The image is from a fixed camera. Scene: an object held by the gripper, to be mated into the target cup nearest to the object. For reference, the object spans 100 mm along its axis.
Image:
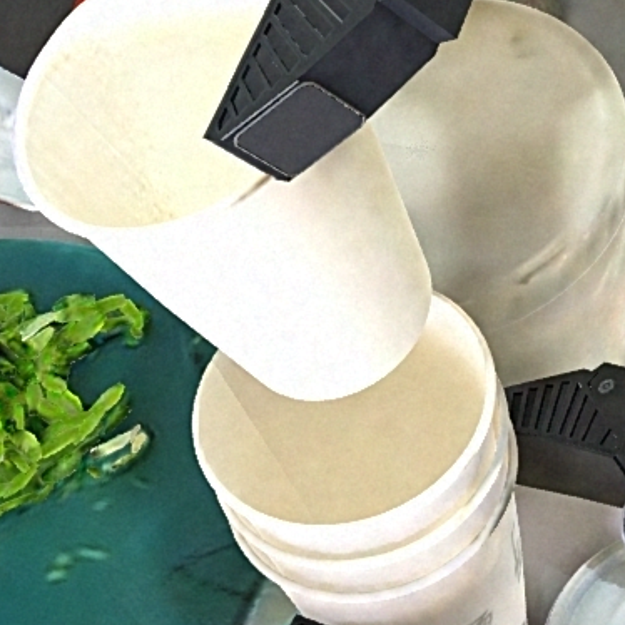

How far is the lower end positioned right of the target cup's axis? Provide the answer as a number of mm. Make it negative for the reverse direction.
+7.5

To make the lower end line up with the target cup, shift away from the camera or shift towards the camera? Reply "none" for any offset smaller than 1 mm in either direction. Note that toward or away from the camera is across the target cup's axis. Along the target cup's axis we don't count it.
Towards

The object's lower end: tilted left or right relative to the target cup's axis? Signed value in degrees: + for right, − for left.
+9

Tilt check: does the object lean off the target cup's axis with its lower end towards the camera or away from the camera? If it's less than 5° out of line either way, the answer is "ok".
ok

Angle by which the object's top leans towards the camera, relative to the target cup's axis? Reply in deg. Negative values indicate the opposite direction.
+1
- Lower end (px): (336, 310)
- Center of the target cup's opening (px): (341, 398)
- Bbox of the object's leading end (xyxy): [241, 223, 433, 401]
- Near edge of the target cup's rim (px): (388, 512)
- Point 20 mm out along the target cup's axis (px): (322, 354)
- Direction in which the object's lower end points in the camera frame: [0.41, 0.51, 0.76]
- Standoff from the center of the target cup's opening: 18.8 mm
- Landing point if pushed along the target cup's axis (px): (353, 352)
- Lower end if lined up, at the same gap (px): (323, 357)
